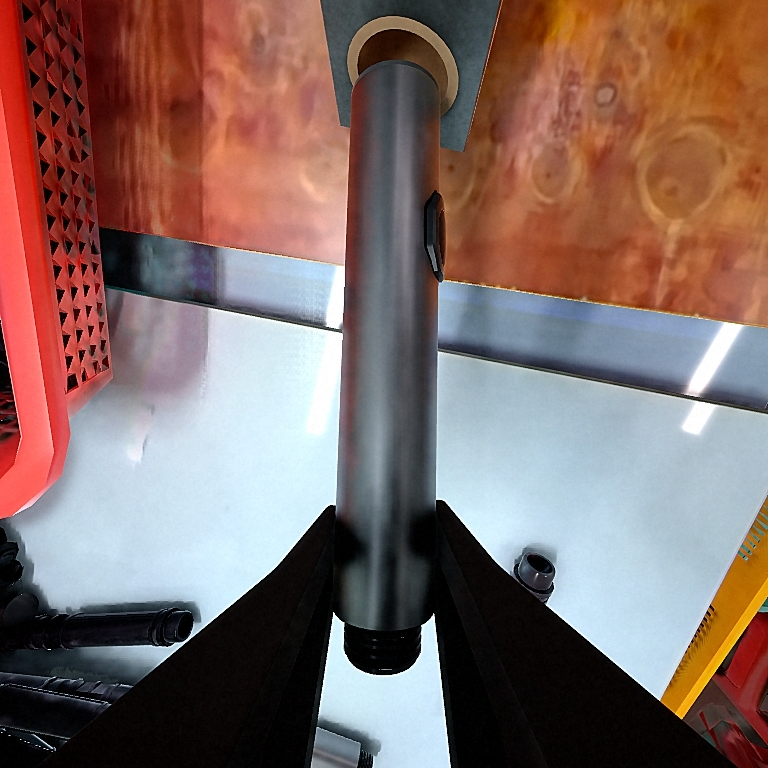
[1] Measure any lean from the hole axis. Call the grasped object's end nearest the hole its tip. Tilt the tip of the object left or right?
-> Right
